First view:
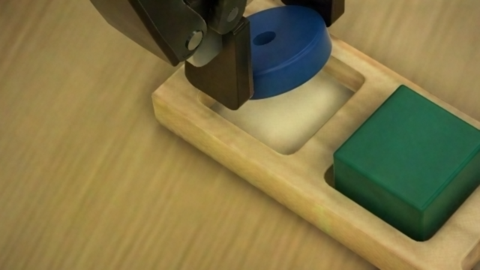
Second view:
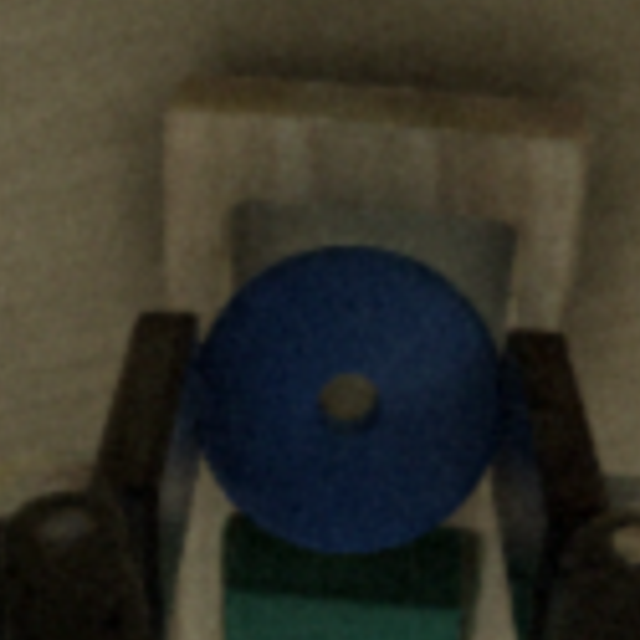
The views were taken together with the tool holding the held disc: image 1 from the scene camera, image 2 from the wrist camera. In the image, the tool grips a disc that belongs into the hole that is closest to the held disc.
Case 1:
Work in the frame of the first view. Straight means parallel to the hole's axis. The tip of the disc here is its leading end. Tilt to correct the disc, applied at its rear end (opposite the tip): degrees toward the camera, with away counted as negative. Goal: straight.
19.9°
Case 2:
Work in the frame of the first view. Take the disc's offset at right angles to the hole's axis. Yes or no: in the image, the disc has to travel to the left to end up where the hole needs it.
No
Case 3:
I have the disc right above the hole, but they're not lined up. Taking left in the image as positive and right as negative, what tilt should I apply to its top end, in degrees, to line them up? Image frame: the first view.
-14.3°
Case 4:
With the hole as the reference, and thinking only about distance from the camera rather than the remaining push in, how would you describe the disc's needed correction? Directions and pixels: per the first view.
Further from the camera
